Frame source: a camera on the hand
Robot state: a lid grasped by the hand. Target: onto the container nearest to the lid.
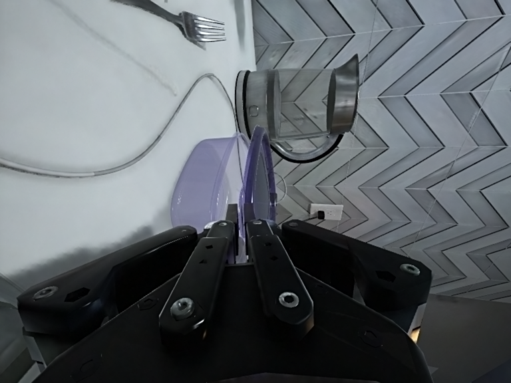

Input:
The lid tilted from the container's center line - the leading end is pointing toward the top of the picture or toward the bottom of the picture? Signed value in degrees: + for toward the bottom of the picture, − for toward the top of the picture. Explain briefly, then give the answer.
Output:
Leading end at [261, 202]
10 mm back along its center line: [268, 202]
If it were straight, that would be at [268, 203]
The difference has a component of 0.5 px toward the top of the picture
At about 0.78 px/mm, that's 0.5 / 0.78 = 0.6 mm
Its rear end leans asin(0.6 / 10) = 3° that way, so its leading end points toward the bottom of the picture
So: 3

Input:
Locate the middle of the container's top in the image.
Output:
[243, 202]

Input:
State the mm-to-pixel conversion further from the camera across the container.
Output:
0.2

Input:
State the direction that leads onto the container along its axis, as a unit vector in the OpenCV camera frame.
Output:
[-0.98, -0.03, 0.22]

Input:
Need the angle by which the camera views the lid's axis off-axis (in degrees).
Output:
80

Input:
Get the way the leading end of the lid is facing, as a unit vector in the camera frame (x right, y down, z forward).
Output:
[-0.98, 0.03, 0.20]

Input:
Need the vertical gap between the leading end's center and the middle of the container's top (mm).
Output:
27.7

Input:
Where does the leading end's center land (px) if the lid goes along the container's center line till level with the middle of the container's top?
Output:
[240, 202]

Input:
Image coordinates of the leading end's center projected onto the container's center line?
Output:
[263, 203]
